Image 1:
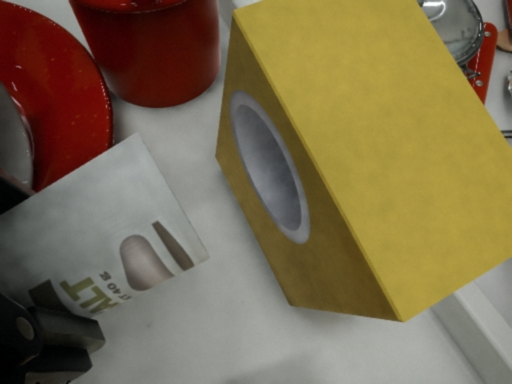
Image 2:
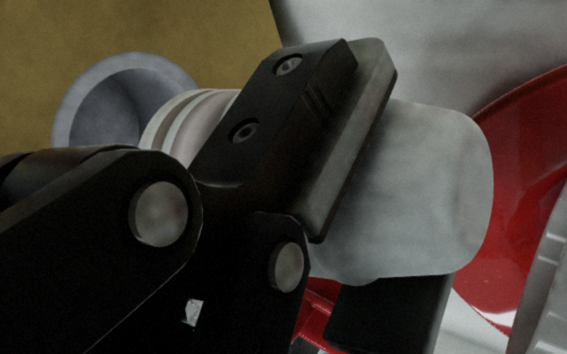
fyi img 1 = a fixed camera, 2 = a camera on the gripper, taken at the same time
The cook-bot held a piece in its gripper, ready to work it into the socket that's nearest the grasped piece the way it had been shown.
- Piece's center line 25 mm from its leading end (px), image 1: (102, 235)
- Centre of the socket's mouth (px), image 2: (143, 145)
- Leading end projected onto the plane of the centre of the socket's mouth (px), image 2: (141, 160)

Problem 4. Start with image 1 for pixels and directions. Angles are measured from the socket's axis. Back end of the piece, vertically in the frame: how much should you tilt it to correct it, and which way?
5°, up

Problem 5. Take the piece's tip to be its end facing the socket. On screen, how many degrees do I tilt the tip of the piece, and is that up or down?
5°, down

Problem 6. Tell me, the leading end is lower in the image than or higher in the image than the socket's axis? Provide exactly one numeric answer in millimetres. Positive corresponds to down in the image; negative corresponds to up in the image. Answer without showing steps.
-4.1

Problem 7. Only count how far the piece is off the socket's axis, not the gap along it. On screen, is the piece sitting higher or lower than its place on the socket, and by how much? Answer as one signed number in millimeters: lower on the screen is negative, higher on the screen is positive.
+4.1 mm
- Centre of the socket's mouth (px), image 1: (265, 169)

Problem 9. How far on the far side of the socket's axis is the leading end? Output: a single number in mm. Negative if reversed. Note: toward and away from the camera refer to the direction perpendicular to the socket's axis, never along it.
-2.2
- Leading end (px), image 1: (175, 195)
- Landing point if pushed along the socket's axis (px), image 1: (262, 157)
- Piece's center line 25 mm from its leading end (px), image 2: (278, 180)

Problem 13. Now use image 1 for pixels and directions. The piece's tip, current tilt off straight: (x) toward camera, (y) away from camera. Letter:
x

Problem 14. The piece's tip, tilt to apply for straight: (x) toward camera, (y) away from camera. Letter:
y
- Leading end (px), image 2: (207, 175)
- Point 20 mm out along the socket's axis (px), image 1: (212, 193)
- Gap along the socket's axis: 31.5 mm
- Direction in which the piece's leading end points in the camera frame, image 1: [0.85, -0.49, 0.18]
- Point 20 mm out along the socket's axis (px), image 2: (183, 153)
